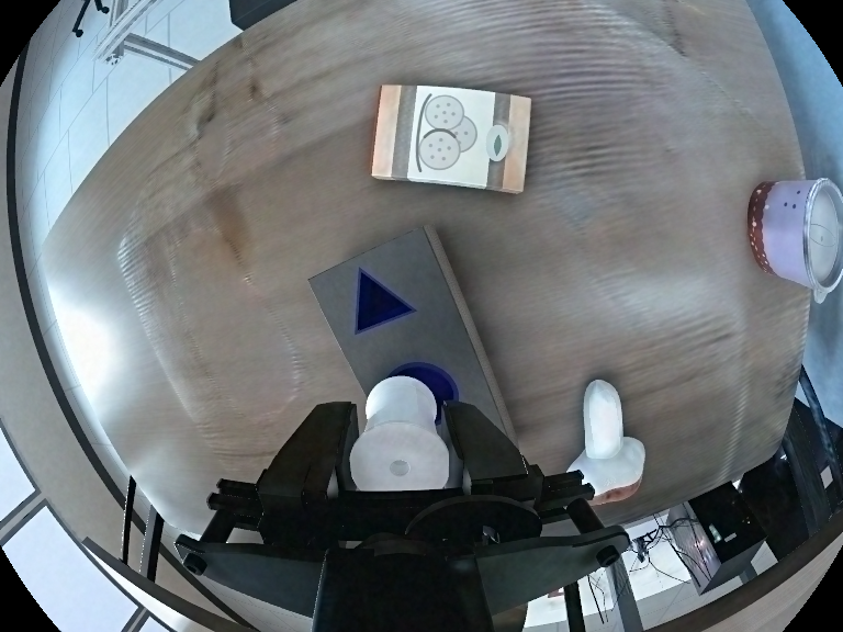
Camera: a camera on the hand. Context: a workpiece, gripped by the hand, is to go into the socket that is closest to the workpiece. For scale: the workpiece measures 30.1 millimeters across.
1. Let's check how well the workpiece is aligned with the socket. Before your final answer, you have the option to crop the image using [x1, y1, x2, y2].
[290, 290, 530, 530]
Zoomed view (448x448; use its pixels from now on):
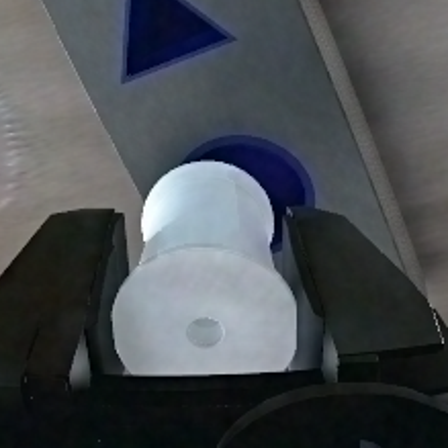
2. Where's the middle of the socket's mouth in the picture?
[243, 199]
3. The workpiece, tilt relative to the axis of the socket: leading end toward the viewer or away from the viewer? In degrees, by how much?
14 degrees away
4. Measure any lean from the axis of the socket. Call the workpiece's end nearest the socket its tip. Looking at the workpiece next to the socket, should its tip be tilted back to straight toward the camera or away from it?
Its tip should be tilted back toward the camera.
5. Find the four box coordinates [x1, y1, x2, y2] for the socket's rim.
[182, 144, 305, 250]
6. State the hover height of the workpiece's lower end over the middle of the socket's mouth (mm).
12
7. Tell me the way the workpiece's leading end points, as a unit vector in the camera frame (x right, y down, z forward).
[-0.05, -0.09, 0.99]
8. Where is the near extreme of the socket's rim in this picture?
[259, 146]
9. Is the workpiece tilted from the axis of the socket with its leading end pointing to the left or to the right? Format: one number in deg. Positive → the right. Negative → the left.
-7
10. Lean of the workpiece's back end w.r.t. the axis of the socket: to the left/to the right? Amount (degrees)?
7 degrees right
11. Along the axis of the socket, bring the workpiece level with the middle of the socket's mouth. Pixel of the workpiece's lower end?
[216, 196]
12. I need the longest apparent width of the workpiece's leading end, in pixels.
130
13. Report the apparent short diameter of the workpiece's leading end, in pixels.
119
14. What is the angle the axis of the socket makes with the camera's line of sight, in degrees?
32
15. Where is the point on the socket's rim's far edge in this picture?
[228, 247]
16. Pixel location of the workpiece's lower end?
[207, 222]
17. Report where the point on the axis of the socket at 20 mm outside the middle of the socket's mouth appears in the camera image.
[231, 246]
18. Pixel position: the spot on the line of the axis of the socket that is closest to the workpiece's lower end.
[236, 226]
